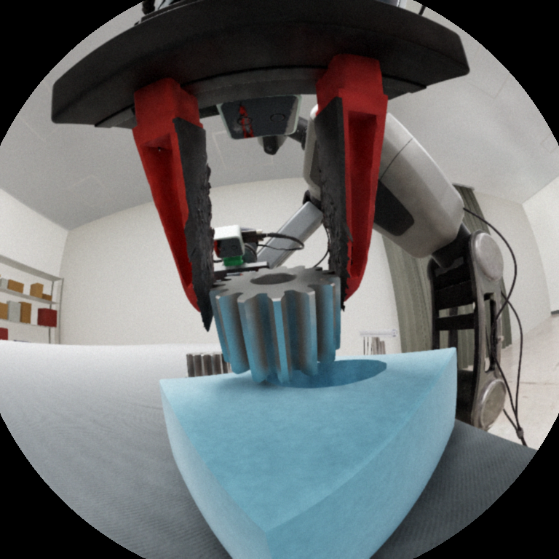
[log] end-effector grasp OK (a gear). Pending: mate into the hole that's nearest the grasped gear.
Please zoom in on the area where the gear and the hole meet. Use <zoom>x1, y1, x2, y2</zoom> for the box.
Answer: <zoom>120, 170, 460, 510</zoom>
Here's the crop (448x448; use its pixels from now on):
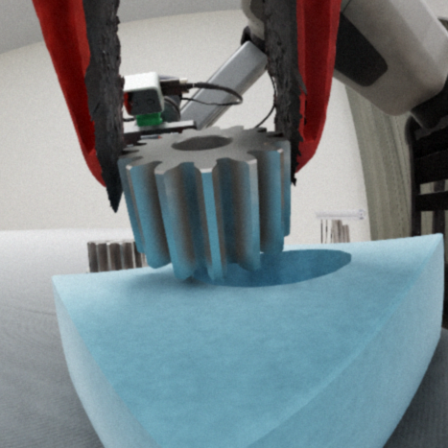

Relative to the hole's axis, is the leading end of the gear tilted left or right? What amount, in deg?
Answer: 1° left

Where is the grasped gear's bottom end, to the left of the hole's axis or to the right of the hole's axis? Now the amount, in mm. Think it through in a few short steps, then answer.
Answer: Leading end at (212, 231), hole at (271, 264)
Gap along the axis ≈ 11.0 mm
Pushed straight in, it lands at (215, 269)
Its miss has a component of 56.5 px left
Scale that way ≈ 3.62 px/mm
Offset = 56.5 / 3.62 = 15.6 mm
Final answer: 15.6 mm left

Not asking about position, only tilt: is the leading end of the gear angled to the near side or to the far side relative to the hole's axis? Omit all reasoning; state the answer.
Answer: Far side
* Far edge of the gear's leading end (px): (215, 199)
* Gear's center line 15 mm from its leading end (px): (206, 182)
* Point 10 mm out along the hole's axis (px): (268, 229)
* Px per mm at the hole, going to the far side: 0.8
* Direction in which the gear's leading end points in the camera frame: [0.10, 0.97, 0.24]
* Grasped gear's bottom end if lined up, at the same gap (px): (268, 226)
